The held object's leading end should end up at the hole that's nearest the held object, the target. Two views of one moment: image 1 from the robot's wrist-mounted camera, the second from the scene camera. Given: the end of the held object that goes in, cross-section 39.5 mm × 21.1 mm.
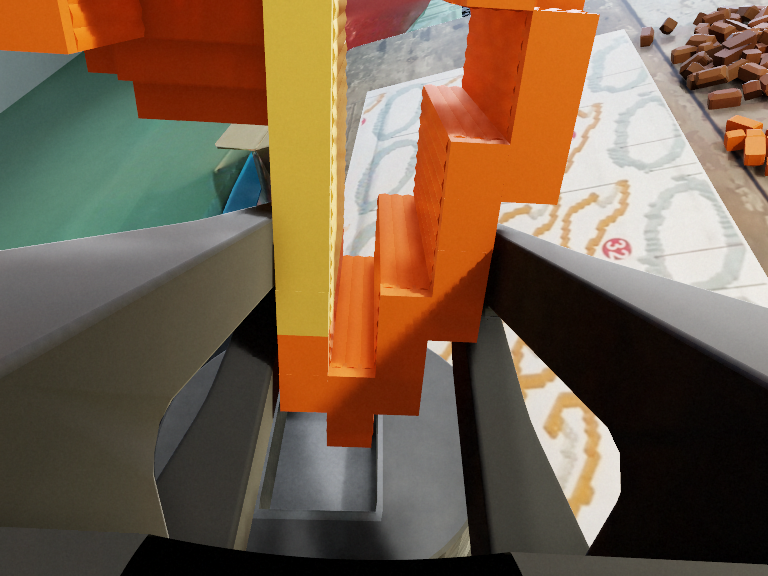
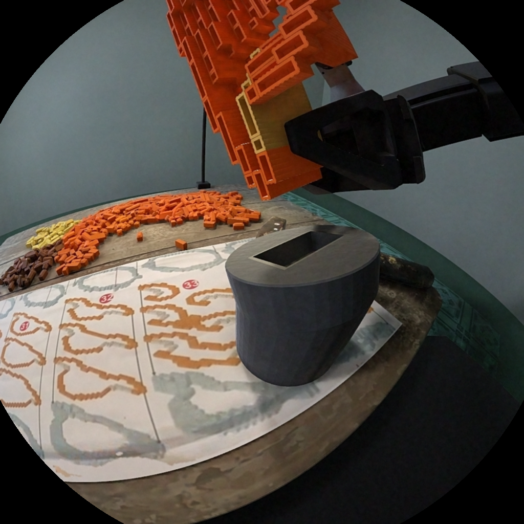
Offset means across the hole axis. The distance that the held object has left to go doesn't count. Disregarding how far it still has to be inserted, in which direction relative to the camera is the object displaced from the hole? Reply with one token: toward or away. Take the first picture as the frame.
toward
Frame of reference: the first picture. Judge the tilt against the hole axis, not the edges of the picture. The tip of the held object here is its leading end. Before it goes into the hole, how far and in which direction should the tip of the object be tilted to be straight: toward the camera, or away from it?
7.3° away from the camera
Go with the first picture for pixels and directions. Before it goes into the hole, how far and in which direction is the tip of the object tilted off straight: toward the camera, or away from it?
7.3° toward the camera
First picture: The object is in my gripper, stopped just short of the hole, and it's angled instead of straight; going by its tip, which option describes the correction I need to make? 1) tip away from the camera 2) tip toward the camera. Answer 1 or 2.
1
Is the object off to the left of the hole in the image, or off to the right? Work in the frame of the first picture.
It's off to the right.
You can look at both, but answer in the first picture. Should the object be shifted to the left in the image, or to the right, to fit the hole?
It should be shifted to the left.
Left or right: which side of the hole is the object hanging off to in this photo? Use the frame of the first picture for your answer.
right
